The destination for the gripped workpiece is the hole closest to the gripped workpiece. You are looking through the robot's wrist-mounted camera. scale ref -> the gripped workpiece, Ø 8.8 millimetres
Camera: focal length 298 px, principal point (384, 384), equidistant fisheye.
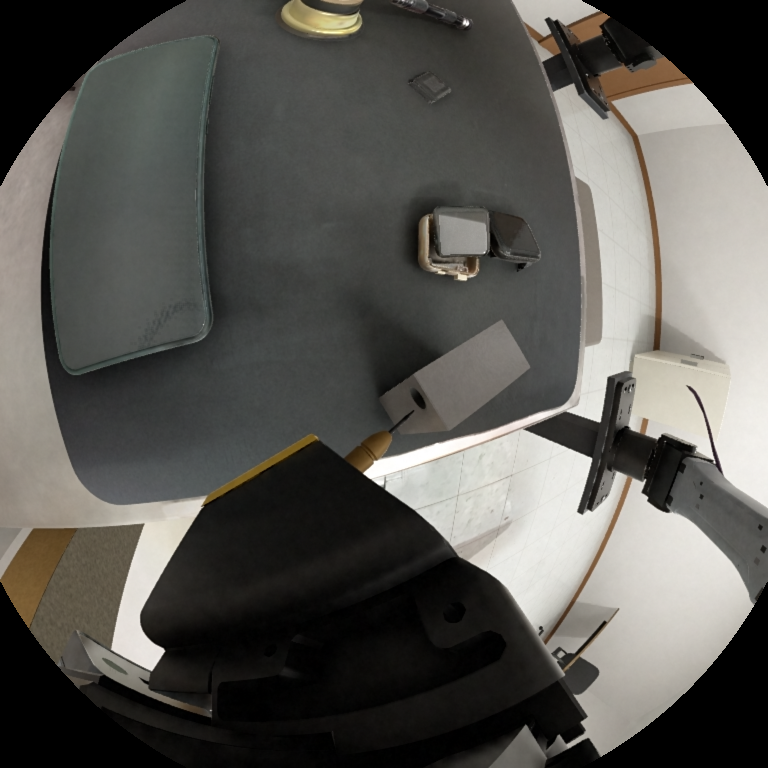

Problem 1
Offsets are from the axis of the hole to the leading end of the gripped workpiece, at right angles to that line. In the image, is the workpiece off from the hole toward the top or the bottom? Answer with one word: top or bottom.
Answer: bottom
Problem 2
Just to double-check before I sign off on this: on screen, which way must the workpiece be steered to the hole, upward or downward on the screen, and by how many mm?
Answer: Upward, 3.0 mm
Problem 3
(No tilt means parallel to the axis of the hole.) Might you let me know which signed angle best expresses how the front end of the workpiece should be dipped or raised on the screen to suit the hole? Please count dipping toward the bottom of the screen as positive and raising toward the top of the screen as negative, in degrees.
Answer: +9°
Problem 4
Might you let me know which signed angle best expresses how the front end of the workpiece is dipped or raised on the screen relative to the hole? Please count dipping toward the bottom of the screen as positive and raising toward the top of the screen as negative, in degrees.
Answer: -9°
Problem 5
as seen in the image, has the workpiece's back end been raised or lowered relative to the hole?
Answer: it's been lowered.
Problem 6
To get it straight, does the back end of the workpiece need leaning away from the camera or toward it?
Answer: Away from the camera
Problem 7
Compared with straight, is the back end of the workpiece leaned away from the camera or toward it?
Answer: Toward the camera
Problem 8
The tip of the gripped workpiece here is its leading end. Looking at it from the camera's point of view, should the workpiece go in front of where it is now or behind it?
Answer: front
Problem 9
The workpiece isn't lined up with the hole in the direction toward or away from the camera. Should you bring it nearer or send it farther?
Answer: Nearer
